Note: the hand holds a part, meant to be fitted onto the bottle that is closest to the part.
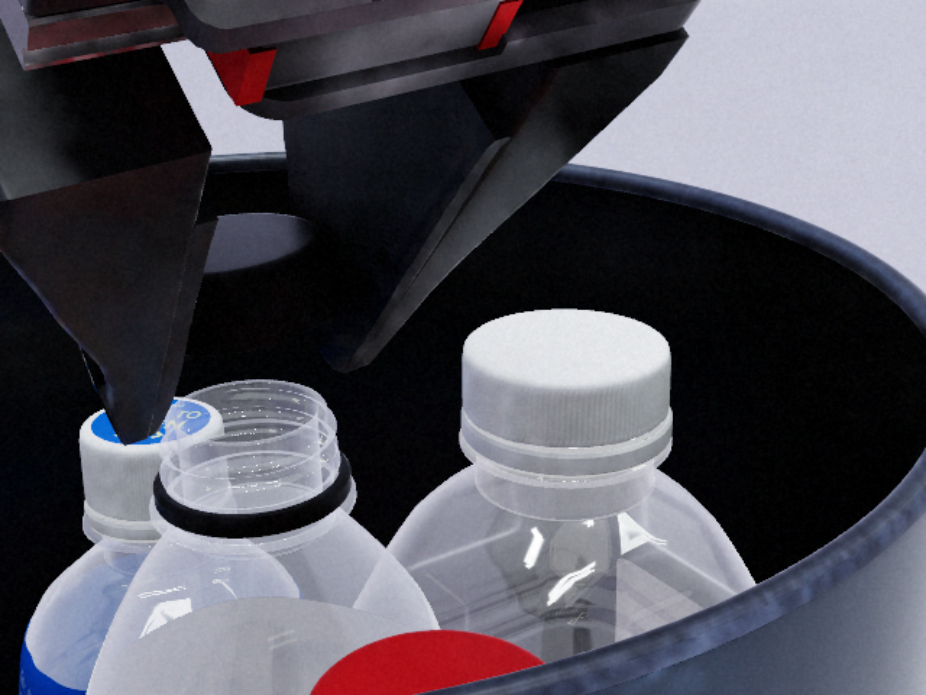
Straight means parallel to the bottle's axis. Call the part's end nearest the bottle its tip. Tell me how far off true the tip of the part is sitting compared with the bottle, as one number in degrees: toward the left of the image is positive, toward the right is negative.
-4°

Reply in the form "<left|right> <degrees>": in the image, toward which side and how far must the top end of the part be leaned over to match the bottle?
right 4

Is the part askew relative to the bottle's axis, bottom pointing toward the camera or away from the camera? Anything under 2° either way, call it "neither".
neither

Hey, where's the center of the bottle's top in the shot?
(246, 410)

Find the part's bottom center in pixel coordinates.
(234, 315)

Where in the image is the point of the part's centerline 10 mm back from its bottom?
(224, 252)

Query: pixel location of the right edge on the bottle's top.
(327, 402)

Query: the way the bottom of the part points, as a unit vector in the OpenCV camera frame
[0.08, 0.91, 0.40]

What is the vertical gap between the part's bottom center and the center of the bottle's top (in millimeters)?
16 mm

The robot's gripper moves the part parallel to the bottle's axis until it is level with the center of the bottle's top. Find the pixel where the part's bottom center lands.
(243, 410)
